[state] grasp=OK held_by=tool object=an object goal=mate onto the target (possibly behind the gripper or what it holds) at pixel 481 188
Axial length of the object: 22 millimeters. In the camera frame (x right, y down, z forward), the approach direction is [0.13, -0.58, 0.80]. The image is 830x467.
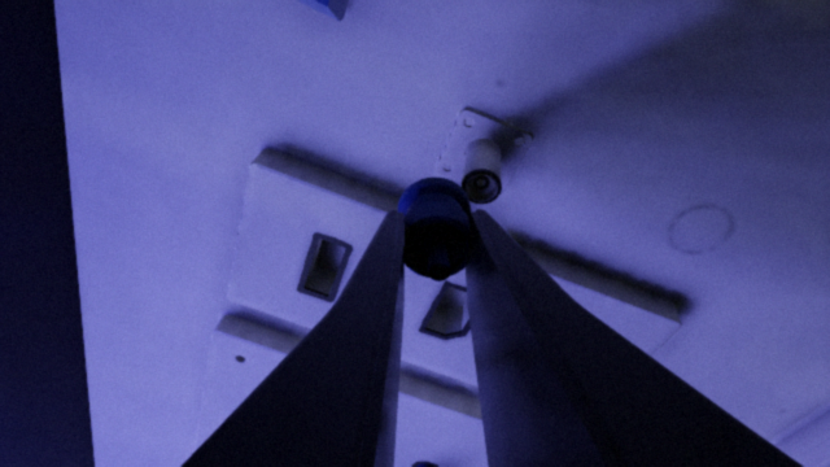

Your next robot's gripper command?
Tilt the object's rear end 9° left and 3° away from the camera, pivoting on its leading end. Move the object 9.1 mm right and 2.3 mm towards the camera. Then slide it straight on.
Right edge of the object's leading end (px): x=469, y=209
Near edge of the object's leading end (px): x=436, y=175
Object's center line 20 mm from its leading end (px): x=440, y=267
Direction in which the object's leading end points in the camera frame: [-0.03, -0.54, 0.84]
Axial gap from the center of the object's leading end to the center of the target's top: 6.1 mm
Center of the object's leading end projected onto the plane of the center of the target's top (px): x=436, y=192
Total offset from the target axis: 9.4 mm
